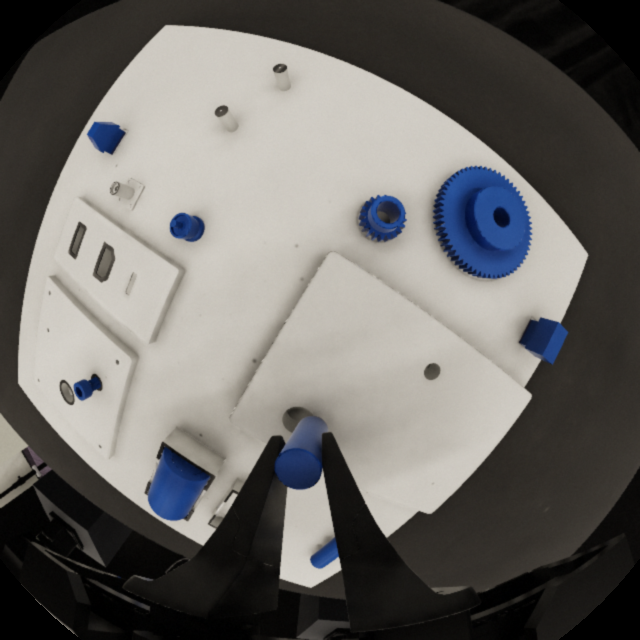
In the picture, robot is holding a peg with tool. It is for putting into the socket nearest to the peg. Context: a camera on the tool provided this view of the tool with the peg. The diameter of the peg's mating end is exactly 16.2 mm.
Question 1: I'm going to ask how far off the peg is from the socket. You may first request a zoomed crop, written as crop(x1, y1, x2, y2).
crop(230, 380, 400, 550)
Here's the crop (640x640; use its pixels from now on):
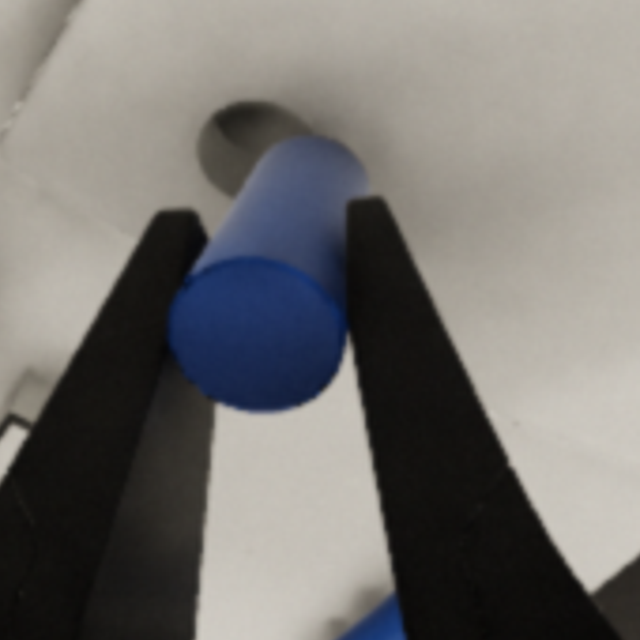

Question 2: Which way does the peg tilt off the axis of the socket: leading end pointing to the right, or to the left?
right

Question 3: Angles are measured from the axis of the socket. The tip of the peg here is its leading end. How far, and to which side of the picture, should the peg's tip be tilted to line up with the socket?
5° to the left

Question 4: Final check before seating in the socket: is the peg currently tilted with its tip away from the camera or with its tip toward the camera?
It is tilted with its tip 15° away from the camera.

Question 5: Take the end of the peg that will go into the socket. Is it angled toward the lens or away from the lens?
Away from the lens

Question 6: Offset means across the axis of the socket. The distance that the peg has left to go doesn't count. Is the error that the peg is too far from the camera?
Yes

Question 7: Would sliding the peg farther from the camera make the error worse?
Yes
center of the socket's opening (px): (257, 154)
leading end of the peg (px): (311, 190)
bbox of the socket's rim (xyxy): [197, 101, 317, 204]
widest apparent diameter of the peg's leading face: 120 px
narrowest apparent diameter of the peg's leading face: 111 px
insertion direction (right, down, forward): [0.04, -0.16, 0.99]
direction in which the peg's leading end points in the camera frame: [0.08, 0.12, 0.99]
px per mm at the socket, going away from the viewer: 6.1
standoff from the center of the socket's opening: 5 mm
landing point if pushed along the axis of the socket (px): (313, 173)
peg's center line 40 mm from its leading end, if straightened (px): (287, 388)
